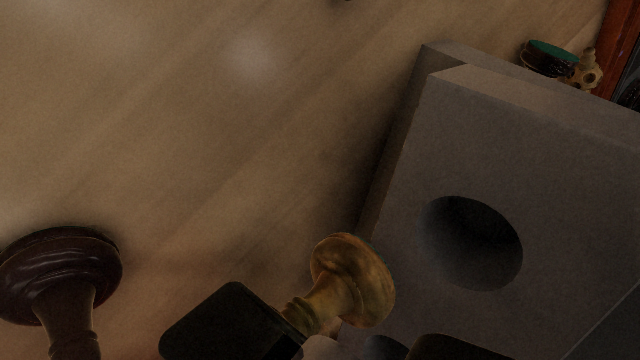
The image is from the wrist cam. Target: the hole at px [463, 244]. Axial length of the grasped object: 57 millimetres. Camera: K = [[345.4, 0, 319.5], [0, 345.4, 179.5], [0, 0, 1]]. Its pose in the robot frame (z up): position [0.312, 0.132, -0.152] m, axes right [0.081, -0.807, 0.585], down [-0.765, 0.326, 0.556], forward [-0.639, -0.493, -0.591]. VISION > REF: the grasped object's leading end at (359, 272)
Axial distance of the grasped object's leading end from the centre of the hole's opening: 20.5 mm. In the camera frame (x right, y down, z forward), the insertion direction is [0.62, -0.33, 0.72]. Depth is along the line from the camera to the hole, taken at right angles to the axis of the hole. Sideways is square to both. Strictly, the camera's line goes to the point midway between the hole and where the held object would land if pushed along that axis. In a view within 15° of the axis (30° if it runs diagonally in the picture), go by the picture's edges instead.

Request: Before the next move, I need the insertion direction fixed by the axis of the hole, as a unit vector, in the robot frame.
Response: [-0.16, -0.96, -0.24]

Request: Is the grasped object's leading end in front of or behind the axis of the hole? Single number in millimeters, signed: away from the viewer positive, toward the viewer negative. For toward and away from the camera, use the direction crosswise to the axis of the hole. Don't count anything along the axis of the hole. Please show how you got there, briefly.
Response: Leading end at (359, 272), hole at (463, 244)
Gap along the axis ≈ 20.5 mm
Pushed straight in, it lands at (387, 245)
Its miss has a component of 49.1 px away from the viewer
Scale that way ≈ 2.21 px/mm
Offset = 49.1 / 2.21 = 22.2 mm
Answer: 22.2

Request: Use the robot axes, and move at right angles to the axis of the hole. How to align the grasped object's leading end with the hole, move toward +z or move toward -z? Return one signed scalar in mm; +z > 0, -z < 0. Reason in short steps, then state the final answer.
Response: Move to the right ≈ 18.9 mm, along [-0.21, -0.21, 0.96]
Move away from the viewer ≈ -22.2 mm, along [-0.96, 0.20, -0.17]
z: 18.9 × 0.96 + -22.2 × -0.17 = 21.9 mm
Answer: 21.9

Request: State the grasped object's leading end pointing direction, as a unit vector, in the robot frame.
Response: [-0.11, -0.98, -0.14]

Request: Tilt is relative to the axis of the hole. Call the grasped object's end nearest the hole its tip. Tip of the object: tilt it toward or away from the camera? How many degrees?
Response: Away, 4°

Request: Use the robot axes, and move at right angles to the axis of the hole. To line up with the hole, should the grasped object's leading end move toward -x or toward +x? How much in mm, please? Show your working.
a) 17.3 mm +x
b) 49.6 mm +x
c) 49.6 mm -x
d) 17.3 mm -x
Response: Move to the right ≈ 18.9 mm, along [-0.21, -0.21, 0.96]
Move away from the viewer ≈ -22.2 mm, along [-0.96, 0.20, -0.17]
x: 18.9 × -0.21 + -22.2 × -0.96 = 17.3 mm
Answer: a

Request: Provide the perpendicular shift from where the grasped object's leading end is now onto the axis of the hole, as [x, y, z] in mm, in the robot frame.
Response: [17.5, -8.4, 21.8]

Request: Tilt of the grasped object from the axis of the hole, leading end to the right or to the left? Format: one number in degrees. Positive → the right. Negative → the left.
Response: 5

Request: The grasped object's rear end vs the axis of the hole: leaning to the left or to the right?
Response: left

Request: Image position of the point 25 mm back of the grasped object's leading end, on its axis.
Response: (306, 313)

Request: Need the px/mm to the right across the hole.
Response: 3.3

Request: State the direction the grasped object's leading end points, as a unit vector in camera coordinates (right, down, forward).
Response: [0.70, -0.32, 0.64]

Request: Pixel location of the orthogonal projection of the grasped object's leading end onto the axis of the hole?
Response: (440, 277)

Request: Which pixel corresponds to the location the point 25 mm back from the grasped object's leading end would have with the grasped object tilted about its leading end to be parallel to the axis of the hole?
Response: (313, 316)

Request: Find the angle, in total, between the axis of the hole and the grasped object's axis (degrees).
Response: 7 deg
